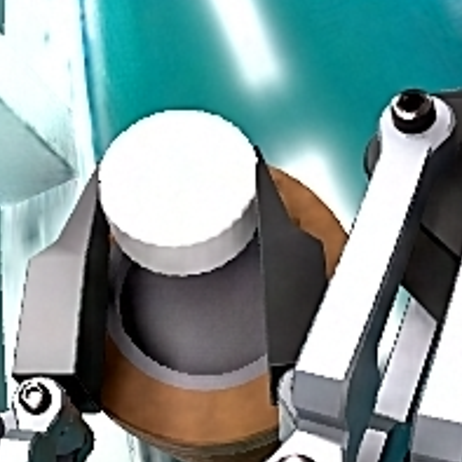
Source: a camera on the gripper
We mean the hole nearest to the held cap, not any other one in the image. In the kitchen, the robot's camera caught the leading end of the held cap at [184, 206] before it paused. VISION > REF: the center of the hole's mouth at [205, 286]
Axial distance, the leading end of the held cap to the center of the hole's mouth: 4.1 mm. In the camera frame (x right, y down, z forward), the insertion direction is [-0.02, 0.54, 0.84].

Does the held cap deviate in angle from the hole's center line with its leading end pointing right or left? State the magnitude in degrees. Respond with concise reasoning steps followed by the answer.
Leading end at [184, 206]
10 mm back along its center line: [179, 184]
If it were straight, that would be at [182, 186]
The difference has a component of 2.3 px left
At about 4.38 px/mm, that's 2.3 / 4.38 = 0.5 mm
Its tail end leans asin(0.5 / 10) = 3° that way, so its leading end points right
=> right, 3°
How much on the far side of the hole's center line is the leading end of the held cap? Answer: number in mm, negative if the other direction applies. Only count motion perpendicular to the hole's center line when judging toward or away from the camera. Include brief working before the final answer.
Leading end at [184, 206], hole at [205, 286]
Gap along the axis ≈ 4.1 mm
Pushed straight in, it lands at [185, 214]
Its miss has a component of 73.7 px to the far side
Scale that way ≈ 3.81 px/mm
Offset = 73.7 / 3.81 = 19.3 mm
=> +19.3
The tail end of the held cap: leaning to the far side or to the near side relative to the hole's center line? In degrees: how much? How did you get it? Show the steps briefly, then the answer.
If it were straight, the held cap would be seen about 28° from end-on
It's seen about 32° from end-on
Its tail end leans 32 - 28 = 4° to the far side, so its leading end points to the near side
=> far side, 4°
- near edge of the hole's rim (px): [216, 374]
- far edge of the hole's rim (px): [195, 206]
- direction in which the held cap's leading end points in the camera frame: [0.04, 0.59, 0.81]
